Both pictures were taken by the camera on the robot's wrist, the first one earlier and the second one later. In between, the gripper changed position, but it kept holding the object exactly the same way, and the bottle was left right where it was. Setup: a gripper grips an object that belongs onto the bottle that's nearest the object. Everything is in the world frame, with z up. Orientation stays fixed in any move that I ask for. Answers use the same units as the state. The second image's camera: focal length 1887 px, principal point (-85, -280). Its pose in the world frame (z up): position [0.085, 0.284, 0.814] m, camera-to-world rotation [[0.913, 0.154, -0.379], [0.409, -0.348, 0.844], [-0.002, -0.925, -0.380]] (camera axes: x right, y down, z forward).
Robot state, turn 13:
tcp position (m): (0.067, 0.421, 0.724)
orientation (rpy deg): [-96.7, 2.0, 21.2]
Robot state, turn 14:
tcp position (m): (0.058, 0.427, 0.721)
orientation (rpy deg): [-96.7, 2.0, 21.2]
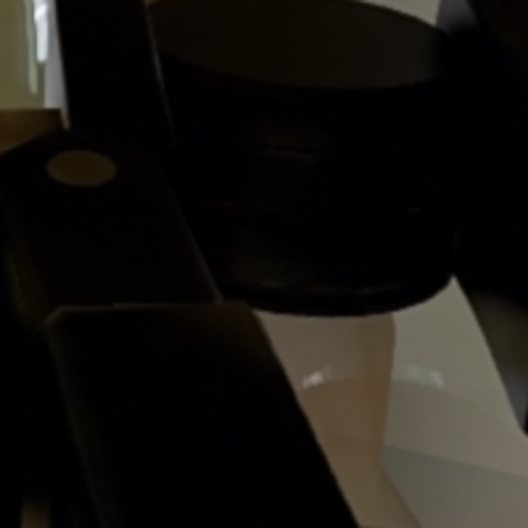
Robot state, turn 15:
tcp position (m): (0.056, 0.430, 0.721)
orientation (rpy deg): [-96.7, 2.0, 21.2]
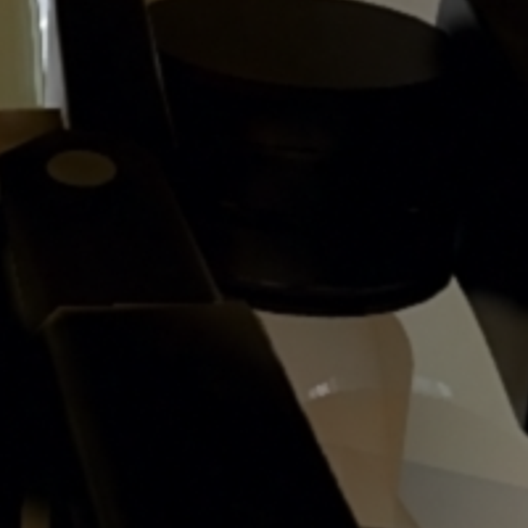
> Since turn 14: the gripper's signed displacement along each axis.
(-0.002, 0.003, 0.000)

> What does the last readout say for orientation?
[-96.7, 2.0, 21.2]

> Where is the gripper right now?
(0.056, 0.430, 0.721)
